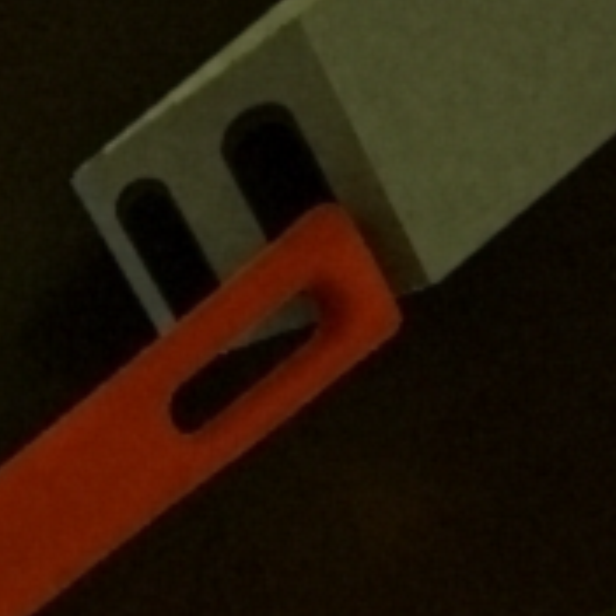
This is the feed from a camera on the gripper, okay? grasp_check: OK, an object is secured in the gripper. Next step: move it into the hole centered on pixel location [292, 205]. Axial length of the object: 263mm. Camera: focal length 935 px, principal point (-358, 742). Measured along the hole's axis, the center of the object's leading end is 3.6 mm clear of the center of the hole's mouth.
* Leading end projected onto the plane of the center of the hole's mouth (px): (385, 245)
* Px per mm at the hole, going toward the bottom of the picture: 6.8
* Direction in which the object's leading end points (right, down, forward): [0.76, -0.64, -0.11]
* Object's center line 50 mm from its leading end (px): (73, 499)
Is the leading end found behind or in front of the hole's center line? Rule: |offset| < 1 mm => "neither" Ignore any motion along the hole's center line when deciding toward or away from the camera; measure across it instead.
In front
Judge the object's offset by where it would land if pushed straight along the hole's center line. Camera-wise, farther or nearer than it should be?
Nearer
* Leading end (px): (365, 262)
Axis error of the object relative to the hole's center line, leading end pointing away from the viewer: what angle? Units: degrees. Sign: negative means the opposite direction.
-7
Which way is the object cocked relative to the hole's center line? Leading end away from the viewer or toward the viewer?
Toward
